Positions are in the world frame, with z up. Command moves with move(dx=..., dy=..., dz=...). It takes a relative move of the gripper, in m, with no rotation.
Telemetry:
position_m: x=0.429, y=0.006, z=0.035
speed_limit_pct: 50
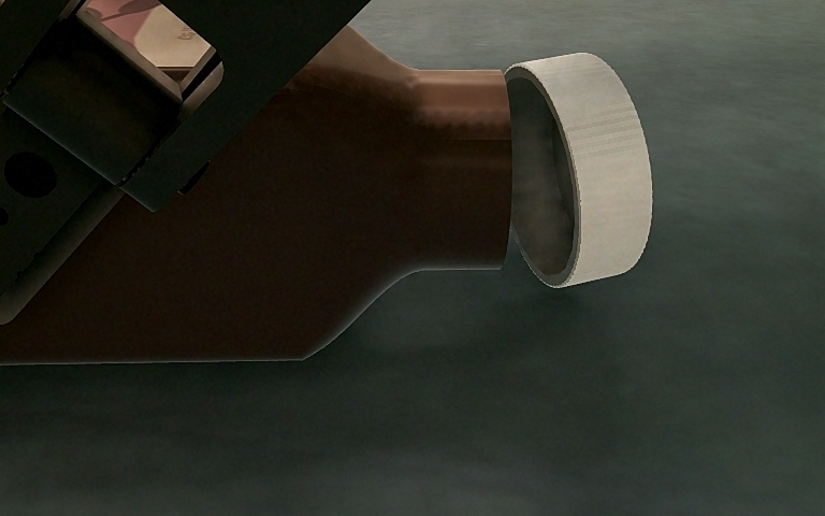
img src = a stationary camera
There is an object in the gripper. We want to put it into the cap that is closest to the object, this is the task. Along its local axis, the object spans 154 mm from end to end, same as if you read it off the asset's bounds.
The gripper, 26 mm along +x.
move(dx=0.026, dy=0.000, dz=0.000)
